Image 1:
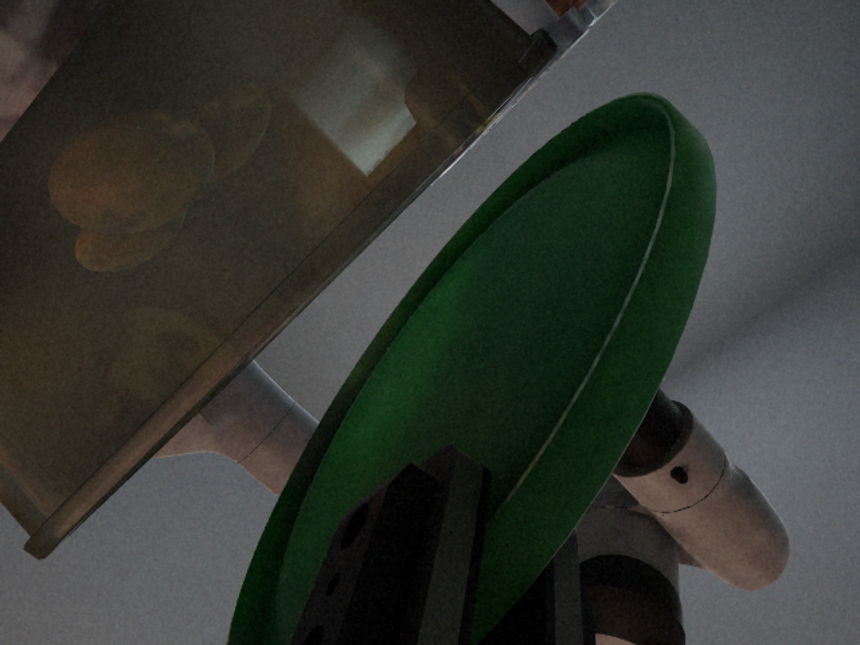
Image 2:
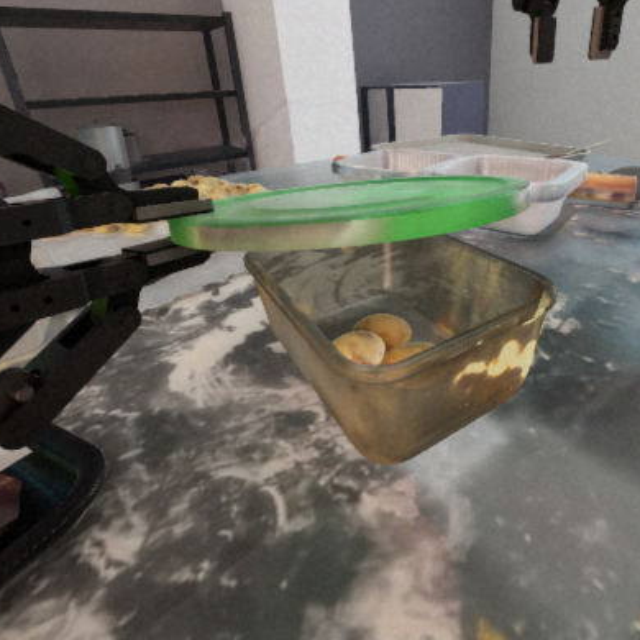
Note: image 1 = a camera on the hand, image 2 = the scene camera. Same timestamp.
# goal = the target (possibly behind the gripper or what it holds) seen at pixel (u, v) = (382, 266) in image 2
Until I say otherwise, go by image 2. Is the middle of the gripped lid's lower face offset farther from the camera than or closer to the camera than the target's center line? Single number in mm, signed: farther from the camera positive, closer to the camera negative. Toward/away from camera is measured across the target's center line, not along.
3.7
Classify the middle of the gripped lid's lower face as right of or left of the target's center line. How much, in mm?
left, 13.1 mm
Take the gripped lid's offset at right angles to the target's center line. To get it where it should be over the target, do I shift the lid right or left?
right
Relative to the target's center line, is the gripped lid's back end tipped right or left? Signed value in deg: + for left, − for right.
2
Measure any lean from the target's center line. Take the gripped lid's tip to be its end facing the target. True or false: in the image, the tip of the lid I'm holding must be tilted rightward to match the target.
False
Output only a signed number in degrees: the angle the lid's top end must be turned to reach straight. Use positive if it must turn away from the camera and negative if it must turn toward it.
-9
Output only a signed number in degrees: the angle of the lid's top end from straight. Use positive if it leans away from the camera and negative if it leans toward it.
9
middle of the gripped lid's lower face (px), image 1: [412, 354]
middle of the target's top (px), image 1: [319, 291]
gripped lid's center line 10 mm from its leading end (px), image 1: [436, 371]
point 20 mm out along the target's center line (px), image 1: [362, 332]
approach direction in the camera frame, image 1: [-0.69, -0.70, -0.19]
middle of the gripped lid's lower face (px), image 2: [356, 210]
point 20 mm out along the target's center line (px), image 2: [380, 235]
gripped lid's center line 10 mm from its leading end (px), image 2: [354, 193]
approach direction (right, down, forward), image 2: [0.04, 0.93, 0.38]
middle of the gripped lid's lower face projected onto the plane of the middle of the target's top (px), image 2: [360, 265]
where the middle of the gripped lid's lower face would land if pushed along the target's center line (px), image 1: [334, 276]
